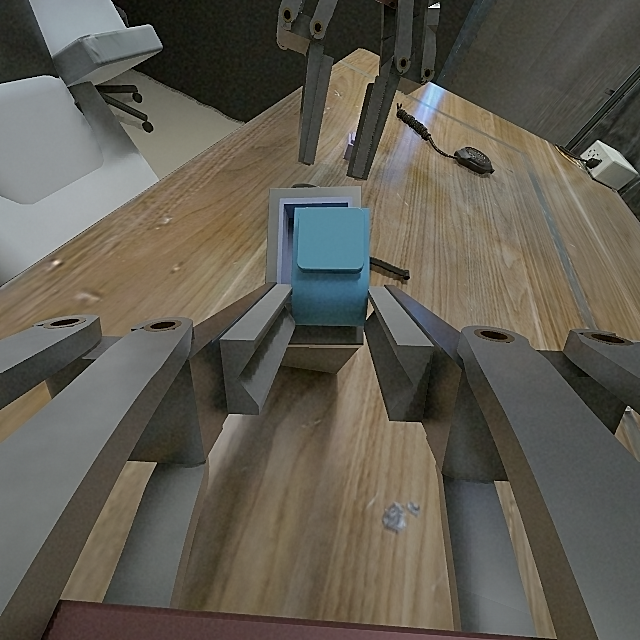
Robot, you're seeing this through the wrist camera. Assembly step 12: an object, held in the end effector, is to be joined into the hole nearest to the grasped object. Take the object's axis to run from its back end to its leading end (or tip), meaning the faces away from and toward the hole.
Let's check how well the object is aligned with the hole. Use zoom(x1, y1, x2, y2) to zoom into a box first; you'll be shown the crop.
zoom(150, 140, 470, 460)
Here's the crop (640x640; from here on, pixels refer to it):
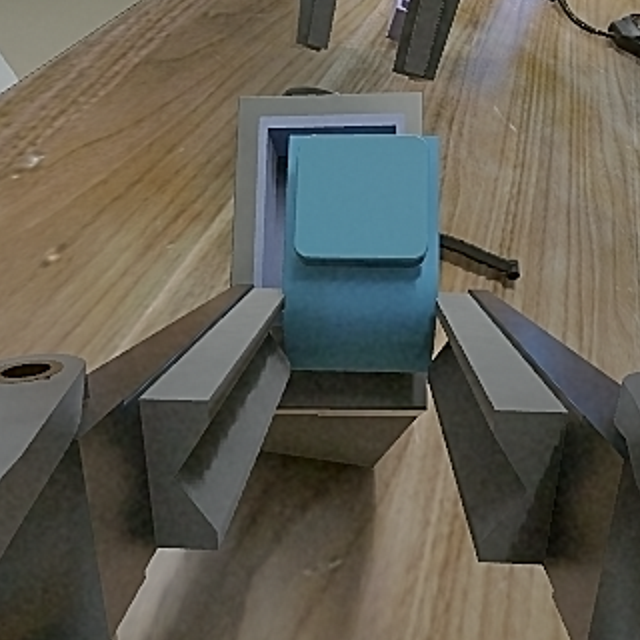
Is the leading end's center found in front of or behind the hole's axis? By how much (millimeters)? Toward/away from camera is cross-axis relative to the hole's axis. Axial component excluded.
In front, 17.7 mm
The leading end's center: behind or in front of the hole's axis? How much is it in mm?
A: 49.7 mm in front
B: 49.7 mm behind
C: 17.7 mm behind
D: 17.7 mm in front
D
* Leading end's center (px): (361, 272)
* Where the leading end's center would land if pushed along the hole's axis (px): (361, 279)
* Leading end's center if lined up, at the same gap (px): (328, 207)
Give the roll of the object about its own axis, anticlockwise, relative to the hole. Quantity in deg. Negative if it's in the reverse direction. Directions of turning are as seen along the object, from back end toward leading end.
-1
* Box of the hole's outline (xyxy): [261, 124, 397, 312]
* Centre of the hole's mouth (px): (330, 216)
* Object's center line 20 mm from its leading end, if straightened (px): (358, 242)
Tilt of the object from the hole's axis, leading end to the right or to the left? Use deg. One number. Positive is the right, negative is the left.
-1
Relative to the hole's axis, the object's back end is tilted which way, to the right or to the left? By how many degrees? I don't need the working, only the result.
Right, 1°
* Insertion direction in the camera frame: [0.06, 0.15, 0.99]
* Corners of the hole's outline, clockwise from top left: (267, 128), (396, 124), (397, 312), (261, 312)
